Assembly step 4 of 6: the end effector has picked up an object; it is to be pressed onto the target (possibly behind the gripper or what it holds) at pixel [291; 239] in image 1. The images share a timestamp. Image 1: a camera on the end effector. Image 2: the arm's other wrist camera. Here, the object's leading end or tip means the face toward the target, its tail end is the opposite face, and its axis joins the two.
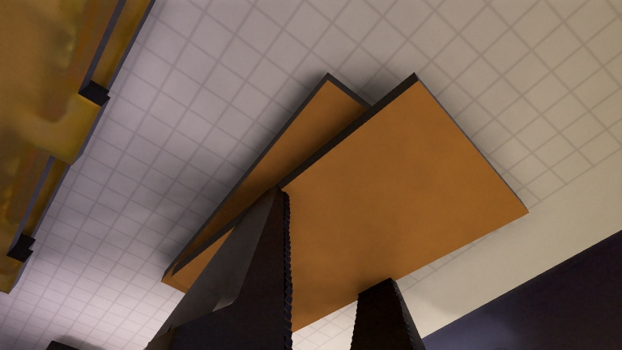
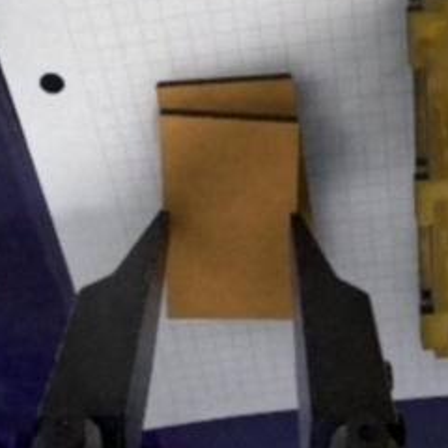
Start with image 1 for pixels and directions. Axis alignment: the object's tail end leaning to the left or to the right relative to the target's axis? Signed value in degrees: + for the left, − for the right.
0
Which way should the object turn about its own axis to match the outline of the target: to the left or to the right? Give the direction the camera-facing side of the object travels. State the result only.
Left
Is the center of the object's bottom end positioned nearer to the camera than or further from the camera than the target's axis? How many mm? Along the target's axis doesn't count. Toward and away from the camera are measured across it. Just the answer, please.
2.9 mm nearer
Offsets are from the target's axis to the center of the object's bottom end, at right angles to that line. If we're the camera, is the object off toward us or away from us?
toward us
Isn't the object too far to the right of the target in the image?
Yes
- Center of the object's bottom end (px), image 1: (328, 235)
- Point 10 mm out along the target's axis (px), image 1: (287, 280)
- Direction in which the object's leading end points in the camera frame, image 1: [0.02, -0.59, 0.80]
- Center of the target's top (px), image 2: (244, 192)
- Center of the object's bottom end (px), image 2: (232, 218)
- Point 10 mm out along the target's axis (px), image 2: (244, 222)
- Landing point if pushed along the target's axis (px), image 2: (232, 215)
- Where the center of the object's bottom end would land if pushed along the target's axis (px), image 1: (328, 230)
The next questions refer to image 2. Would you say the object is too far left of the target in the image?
Yes
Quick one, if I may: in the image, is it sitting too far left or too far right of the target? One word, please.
left
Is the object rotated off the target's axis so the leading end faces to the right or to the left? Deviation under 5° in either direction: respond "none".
none
